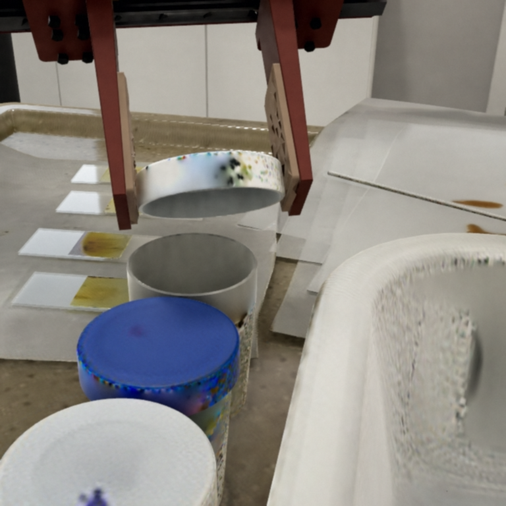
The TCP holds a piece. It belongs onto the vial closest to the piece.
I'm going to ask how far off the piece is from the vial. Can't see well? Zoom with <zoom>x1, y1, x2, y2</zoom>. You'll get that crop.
<zoom>110, 40, 400, 330</zoom>
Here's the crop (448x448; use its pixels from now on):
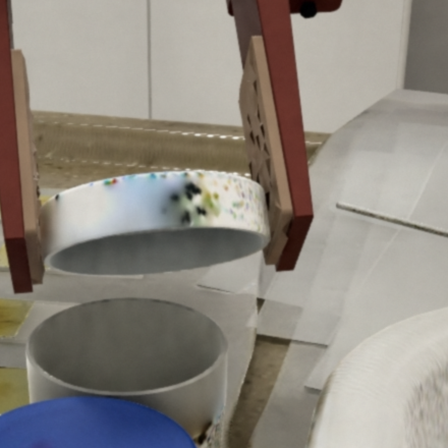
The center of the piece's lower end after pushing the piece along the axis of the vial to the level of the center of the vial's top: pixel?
[158, 337]
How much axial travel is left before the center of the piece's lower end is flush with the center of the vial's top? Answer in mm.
17.9 mm
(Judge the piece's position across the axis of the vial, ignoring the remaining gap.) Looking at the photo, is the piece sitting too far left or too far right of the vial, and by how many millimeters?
Too far right, 6.0 mm
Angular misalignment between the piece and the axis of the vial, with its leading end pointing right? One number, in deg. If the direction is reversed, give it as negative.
+4
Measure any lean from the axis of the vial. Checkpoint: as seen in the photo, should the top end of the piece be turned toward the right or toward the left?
right
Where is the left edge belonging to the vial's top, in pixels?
[25, 343]
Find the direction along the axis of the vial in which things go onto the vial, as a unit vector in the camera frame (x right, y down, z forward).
[-0.02, 0.88, 0.47]
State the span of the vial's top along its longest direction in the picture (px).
202 px
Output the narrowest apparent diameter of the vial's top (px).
97 px
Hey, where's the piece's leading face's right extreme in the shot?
[270, 243]
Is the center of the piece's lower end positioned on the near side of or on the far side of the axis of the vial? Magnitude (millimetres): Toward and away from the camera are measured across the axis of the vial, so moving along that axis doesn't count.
Far side, 1.3 mm
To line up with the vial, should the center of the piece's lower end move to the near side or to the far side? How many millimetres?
Near side, 1.3 mm
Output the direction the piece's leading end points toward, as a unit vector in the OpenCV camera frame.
[0.10, 0.99, -0.13]
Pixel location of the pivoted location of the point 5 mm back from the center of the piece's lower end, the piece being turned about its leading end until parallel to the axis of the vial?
[157, 228]
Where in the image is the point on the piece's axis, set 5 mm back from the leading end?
[154, 227]
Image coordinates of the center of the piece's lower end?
[157, 253]
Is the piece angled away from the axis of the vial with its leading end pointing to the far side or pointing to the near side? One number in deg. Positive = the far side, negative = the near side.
-36
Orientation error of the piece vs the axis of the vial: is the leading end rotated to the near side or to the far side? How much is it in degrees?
Near side, 36°
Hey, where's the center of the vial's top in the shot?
[127, 341]
